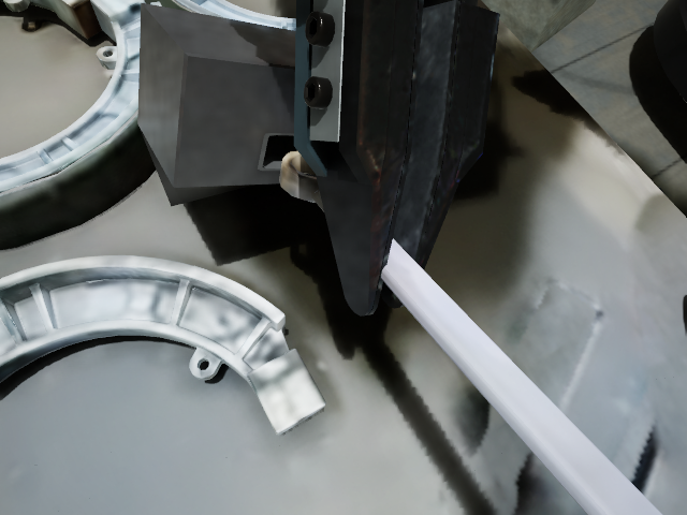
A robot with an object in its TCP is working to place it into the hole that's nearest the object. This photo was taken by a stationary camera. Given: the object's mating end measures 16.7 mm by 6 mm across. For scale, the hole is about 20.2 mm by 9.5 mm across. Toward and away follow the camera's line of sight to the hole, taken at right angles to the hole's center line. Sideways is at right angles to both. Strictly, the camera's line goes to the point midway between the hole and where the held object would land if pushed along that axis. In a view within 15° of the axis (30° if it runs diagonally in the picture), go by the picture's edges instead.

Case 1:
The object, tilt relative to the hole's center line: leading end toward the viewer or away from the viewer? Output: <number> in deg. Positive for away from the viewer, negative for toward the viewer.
+1
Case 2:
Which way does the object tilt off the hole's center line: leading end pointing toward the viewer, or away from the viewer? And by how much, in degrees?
Away, 1°
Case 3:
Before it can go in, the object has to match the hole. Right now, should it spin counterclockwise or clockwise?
clockwise
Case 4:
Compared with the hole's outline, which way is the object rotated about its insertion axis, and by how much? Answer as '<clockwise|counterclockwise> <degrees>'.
counterclockwise 3
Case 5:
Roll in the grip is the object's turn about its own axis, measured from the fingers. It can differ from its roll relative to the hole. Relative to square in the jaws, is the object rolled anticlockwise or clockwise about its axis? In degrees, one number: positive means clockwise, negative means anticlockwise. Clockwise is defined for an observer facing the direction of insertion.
-4
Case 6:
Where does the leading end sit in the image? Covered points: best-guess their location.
(298, 159)
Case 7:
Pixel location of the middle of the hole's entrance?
(300, 152)
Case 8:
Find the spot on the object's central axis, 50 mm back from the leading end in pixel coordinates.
(411, 283)
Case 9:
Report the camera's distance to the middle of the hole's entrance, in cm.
12.3 cm
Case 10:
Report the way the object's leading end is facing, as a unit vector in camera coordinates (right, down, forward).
[-0.51, -0.62, 0.60]
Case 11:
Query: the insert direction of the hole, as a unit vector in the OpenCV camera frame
[-0.52, -0.62, 0.59]
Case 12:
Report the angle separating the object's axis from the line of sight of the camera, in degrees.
40°
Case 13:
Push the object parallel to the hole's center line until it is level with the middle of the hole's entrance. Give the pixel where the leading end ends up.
(298, 159)
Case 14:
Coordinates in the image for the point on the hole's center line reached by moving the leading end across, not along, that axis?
(300, 153)
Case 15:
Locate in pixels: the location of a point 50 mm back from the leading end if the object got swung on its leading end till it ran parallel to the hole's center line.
(413, 284)
